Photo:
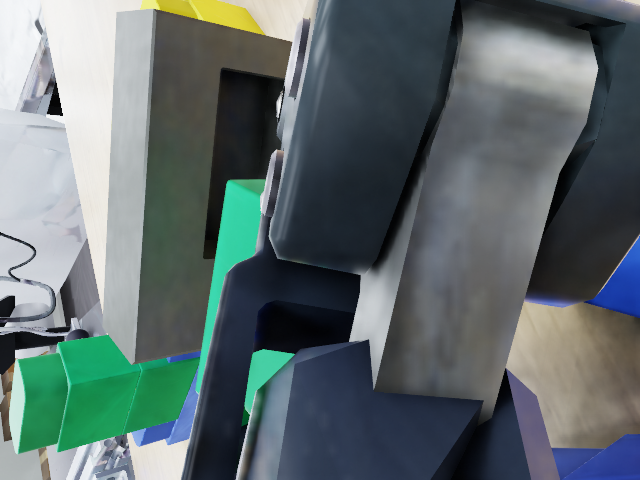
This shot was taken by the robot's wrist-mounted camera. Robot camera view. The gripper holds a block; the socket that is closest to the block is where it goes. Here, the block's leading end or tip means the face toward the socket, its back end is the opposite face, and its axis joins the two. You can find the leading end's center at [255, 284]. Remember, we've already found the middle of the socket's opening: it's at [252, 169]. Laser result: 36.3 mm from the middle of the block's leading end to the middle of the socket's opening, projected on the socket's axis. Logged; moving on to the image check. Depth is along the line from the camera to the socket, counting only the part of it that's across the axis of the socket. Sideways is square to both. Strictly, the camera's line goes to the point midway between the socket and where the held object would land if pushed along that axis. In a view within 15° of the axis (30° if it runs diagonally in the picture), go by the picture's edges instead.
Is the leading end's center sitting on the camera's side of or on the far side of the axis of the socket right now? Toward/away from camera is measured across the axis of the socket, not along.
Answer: camera's side
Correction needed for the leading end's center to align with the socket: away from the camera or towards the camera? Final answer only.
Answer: away
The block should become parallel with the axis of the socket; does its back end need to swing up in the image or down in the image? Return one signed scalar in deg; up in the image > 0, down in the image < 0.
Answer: 1.5
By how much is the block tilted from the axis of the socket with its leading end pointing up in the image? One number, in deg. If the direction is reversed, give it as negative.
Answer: 1.5
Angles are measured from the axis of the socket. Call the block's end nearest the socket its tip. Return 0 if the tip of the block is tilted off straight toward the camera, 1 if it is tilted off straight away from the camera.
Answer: 0
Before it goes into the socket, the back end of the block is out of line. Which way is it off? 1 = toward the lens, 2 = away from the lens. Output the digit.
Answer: 2
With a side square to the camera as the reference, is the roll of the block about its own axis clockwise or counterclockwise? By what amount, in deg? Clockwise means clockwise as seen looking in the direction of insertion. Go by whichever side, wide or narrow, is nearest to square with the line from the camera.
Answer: counterclockwise, 33.5°
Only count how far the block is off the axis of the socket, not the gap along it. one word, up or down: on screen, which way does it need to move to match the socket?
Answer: up
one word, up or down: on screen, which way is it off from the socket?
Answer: down
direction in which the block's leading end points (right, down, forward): [-0.69, -0.36, 0.63]
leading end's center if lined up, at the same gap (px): [317, 192]
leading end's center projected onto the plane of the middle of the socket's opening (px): [198, 247]
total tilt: 8.3°
